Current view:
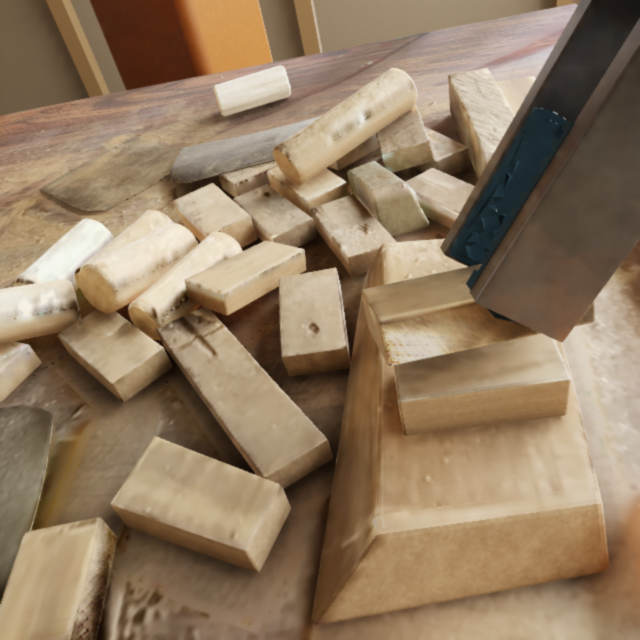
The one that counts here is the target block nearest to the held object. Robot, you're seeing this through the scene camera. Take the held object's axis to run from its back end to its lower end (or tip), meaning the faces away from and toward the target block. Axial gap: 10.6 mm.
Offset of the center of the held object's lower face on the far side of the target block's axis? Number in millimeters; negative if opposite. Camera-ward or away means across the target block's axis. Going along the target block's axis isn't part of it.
+0.5
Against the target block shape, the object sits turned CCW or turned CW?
CCW
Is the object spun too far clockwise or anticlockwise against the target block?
anticlockwise
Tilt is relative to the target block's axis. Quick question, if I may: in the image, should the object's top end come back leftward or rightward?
It should come back 5° rightward.
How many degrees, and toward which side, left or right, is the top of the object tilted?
5 degrees, left
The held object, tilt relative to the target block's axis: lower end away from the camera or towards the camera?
Towards
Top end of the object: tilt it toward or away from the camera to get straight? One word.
toward
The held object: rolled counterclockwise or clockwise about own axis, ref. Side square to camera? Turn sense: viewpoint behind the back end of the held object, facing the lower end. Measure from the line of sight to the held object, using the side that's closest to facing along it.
Counterclockwise
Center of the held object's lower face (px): (474, 327)
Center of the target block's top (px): (474, 357)
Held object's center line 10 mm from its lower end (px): (469, 292)
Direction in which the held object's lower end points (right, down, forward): [0.22, 0.89, 0.41]
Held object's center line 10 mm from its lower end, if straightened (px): (473, 297)
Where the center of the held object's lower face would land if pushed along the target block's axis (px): (475, 355)
